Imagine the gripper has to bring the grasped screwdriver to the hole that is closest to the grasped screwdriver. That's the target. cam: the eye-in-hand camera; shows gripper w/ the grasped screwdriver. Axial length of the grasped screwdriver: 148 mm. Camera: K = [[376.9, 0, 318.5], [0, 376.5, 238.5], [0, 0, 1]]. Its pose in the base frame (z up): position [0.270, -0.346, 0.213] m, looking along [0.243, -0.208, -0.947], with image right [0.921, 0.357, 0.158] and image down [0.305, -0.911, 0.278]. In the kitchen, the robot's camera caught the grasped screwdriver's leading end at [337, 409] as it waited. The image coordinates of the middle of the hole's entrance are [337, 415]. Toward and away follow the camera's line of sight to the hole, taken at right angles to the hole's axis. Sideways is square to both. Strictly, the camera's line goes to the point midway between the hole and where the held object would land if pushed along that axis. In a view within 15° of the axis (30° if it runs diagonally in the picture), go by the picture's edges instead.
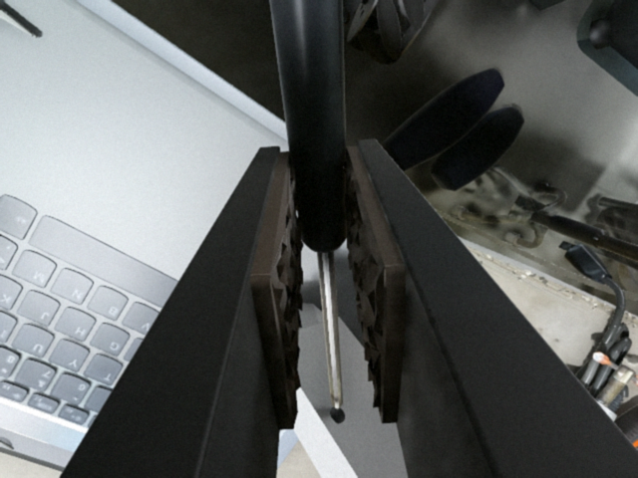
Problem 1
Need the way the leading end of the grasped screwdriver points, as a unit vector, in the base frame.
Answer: [0.45, -0.83, -0.32]
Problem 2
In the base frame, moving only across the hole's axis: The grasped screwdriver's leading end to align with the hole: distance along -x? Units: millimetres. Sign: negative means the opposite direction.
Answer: 0
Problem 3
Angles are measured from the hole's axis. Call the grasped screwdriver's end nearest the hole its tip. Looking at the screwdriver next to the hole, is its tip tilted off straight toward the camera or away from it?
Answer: Its tip is tilted off away from the camera.
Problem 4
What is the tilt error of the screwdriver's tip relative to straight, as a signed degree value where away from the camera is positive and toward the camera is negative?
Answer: +18.1°
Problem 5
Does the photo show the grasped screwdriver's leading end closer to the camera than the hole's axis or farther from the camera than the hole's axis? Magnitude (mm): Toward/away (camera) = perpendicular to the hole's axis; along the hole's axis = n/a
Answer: Farther, 2 mm
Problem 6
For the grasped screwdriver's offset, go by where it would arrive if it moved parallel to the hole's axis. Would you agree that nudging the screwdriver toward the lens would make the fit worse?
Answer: No
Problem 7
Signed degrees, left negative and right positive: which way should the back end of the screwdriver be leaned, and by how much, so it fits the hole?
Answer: +20.4°
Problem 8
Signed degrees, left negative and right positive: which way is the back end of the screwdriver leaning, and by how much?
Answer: -20.4°
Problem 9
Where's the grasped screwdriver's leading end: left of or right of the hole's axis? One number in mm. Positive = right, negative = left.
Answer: -1
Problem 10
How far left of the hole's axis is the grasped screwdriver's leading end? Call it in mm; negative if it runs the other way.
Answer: 1
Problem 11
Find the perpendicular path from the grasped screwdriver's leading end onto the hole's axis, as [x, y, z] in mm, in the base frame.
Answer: [-0.1, -0.6, 1.8]
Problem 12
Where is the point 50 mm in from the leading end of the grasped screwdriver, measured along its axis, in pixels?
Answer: [329, 310]
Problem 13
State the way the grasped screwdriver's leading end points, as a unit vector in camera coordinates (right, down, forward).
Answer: [0.07, 0.81, 0.59]
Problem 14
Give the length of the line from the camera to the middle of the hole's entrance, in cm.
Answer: 14.4 cm
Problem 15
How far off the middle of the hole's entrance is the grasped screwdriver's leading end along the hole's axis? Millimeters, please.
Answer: 0 mm
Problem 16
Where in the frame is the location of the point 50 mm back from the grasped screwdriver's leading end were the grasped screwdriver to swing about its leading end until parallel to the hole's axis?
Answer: [411, 316]
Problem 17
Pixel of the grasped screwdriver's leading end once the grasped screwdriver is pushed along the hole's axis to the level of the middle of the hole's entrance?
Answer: [337, 409]
